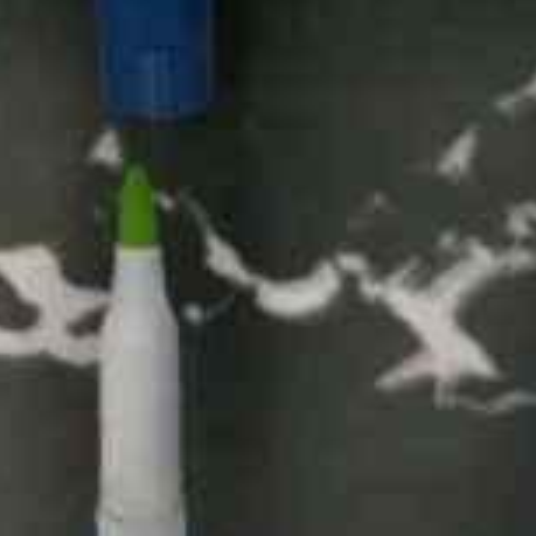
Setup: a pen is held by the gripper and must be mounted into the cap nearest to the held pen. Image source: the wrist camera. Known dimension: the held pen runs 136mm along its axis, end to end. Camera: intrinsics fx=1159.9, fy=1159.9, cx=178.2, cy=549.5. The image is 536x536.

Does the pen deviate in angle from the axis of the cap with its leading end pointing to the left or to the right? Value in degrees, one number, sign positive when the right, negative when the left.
1
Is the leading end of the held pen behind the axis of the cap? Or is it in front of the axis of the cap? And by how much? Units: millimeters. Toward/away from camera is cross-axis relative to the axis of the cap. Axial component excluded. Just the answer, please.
in front, 13.5 mm
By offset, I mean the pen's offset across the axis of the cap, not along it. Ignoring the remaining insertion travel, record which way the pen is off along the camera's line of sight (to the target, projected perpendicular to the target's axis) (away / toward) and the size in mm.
Toward, 13.5 mm
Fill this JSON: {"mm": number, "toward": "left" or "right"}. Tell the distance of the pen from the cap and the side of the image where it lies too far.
{"mm": 2.1, "toward": "left"}
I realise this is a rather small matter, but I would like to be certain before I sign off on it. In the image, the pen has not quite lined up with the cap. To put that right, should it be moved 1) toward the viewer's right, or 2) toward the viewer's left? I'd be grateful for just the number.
1
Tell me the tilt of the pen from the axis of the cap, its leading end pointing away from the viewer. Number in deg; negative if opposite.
8
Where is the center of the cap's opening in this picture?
[156, 97]
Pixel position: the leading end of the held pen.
[137, 163]
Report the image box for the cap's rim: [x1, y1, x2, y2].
[110, 79, 203, 116]
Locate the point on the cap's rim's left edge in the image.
[110, 98]
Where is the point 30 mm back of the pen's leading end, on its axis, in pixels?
[140, 445]
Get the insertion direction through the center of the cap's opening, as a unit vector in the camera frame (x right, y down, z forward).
[-0.01, -0.73, -0.68]
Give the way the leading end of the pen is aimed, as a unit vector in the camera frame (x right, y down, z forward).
[0.01, -0.82, -0.58]
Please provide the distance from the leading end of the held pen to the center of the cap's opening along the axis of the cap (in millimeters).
0.8 mm
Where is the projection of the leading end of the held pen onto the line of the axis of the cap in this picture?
[156, 104]
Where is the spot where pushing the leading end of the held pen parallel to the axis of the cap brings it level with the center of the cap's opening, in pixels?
[136, 155]
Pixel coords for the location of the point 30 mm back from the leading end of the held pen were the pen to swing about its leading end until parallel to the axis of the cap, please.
[146, 425]
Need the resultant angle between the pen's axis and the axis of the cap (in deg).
8 degrees
